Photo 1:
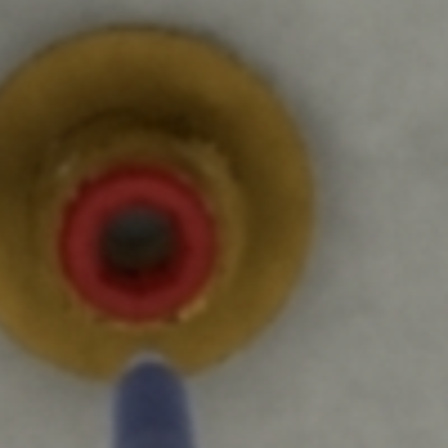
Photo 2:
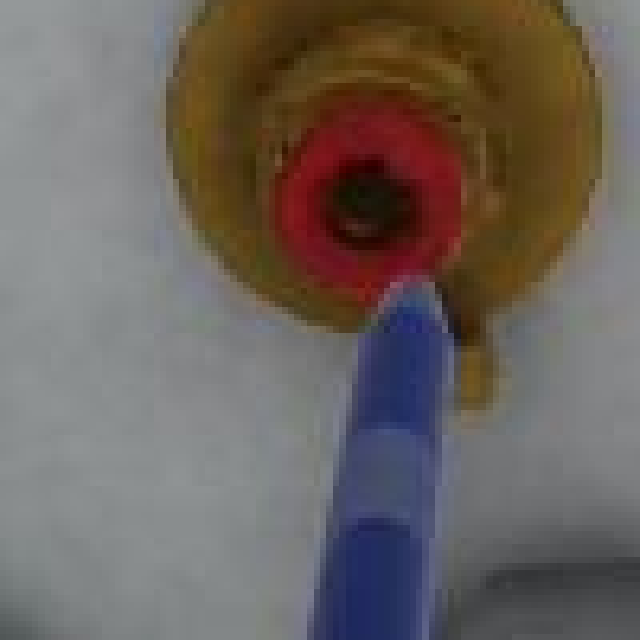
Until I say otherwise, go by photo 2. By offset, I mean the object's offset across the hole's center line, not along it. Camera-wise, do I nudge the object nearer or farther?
farther

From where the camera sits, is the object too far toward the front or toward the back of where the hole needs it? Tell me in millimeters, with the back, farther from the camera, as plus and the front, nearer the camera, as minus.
-4.6 mm

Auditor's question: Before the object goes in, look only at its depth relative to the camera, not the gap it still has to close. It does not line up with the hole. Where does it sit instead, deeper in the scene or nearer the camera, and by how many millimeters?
Nearer the camera, 4.6 mm

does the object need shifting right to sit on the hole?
no

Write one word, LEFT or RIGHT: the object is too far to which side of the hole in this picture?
RIGHT
